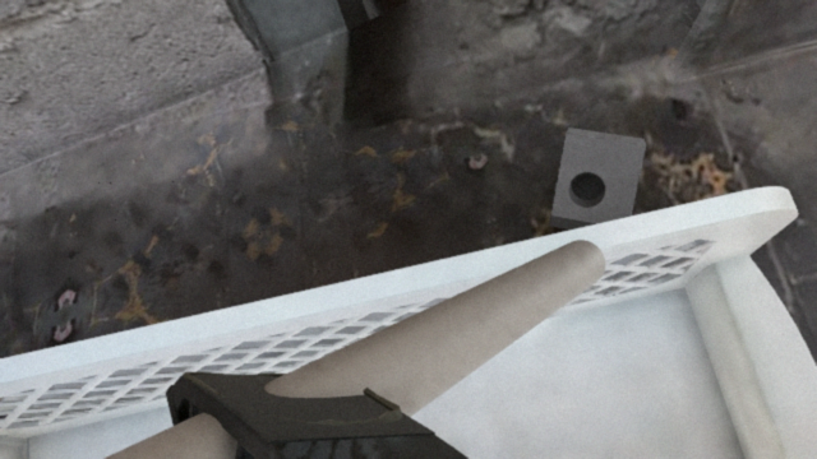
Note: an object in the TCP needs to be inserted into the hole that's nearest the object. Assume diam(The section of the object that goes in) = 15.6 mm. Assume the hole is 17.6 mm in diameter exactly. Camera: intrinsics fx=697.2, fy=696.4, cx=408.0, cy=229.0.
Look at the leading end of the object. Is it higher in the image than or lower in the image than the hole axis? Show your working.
Leading end at (582, 263), hole at (586, 190)
Gap along the axis ≈ 122.0 mm
Pushed straight in, it lands at (591, 196)
Its miss has a component of 6.0 px toward the bottom of the picture
Scale that way ≈ 1.99 px/mm
Offset = 6.0 / 1.99 = 3.0 mm
Final answer: Lower
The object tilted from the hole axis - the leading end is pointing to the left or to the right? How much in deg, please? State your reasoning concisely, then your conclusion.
Leading end at (582, 263)
50 mm back along its center line: (532, 292)
If it were straight, that would be at (574, 314)
The difference has a component of 43.8 px to the left
At about 3.85 px/mm, that's 43.8 / 3.85 = 11.4 mm
Its rear end leans asin(11.4 / 50) = 13° that way, so its leading end points to the right
Final answer: Right, 13°
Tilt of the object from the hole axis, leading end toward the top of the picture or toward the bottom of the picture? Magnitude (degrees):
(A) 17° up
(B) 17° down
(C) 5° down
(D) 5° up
C
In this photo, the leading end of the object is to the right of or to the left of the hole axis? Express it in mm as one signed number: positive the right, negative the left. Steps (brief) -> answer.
Leading end at (582, 263), hole at (586, 190)
Gap along the axis ≈ 122.0 mm
Pushed straight in, it lands at (591, 196)
Its miss has a component of 5.0 px to the right
Scale that way ≈ 2.09 px/mm
Offset = 5.0 / 2.09 = 2.4 mm
Final answer: 2.4
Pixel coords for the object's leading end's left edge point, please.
(558, 260)
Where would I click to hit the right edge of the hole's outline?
(605, 190)
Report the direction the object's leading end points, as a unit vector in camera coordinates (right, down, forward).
[0.48, -0.12, 0.87]
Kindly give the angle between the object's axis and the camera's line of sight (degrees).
18°
